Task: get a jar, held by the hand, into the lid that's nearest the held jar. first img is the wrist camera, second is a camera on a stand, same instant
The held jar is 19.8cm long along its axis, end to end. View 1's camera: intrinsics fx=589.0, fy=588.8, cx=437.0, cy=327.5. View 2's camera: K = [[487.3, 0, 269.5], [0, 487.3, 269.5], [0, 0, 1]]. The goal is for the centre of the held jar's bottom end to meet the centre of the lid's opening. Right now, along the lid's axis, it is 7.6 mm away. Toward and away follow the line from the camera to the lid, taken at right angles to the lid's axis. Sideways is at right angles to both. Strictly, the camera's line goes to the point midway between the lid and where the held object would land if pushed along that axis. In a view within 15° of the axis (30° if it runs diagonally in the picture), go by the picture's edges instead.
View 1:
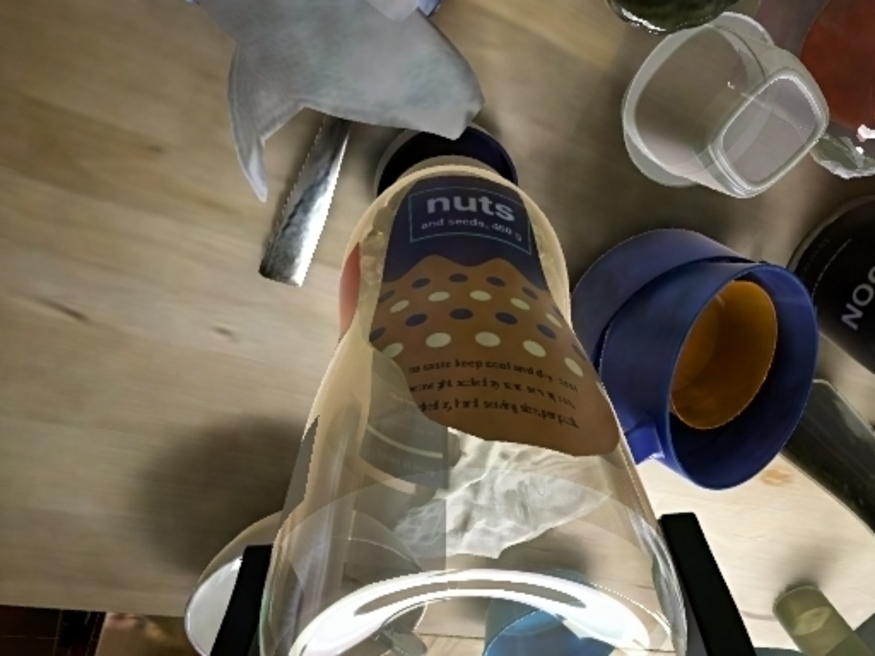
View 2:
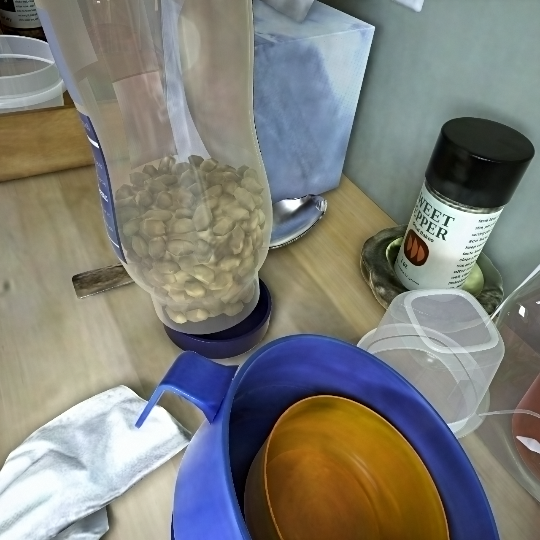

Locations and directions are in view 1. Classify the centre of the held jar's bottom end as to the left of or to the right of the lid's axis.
left
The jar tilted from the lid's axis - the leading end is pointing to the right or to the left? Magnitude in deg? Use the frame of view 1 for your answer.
10.2 degrees right
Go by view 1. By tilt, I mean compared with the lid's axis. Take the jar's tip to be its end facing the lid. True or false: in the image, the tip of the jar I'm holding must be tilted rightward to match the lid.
False
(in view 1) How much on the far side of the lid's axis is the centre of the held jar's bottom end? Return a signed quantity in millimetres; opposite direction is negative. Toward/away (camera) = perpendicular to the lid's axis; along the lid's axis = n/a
6.3
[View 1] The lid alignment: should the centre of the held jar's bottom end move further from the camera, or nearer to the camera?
nearer
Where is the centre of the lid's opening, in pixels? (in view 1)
[449, 198]
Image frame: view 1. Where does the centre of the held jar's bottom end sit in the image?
[450, 221]
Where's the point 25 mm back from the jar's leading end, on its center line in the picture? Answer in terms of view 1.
[451, 245]
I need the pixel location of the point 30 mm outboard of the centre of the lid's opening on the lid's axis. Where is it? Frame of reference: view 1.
[463, 223]
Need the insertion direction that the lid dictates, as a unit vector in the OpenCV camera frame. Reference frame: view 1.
[-0.19, -0.52, 0.83]
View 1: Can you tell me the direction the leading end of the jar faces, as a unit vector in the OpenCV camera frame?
[0.00, -0.56, 0.83]
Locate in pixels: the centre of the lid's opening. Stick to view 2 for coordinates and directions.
[217, 299]
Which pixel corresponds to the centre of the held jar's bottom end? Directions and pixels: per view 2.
[207, 296]
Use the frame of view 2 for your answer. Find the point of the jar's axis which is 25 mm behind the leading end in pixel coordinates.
[201, 262]
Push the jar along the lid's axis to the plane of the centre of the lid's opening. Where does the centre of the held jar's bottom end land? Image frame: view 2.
[207, 305]
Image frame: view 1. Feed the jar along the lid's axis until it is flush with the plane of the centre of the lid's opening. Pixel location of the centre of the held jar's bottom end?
[446, 215]
